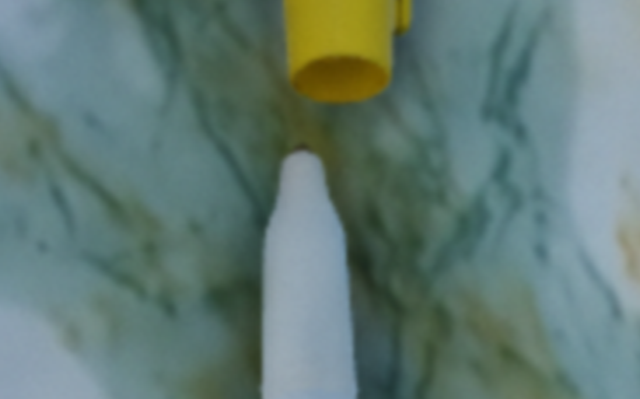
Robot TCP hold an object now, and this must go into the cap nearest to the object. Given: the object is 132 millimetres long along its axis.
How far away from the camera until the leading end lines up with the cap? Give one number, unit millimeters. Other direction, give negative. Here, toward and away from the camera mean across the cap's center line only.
-4

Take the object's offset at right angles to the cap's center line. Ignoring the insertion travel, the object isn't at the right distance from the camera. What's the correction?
Bring it closer to the camera.

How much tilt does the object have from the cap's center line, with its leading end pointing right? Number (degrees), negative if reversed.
-1

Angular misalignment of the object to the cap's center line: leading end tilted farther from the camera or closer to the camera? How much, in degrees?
15 degrees farther

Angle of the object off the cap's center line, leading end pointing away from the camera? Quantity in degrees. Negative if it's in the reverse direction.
+15

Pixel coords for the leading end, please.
(301, 145)

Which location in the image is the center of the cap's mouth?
(340, 80)

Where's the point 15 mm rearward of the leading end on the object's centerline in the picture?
(305, 261)

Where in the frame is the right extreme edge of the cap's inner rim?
(385, 78)

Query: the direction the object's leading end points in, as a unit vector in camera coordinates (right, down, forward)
[-0.01, -0.87, 0.49]

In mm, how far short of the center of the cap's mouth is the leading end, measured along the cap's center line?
5 mm

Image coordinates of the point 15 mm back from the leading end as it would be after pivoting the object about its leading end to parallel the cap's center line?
(304, 279)

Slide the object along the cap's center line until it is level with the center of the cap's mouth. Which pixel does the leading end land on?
(300, 99)
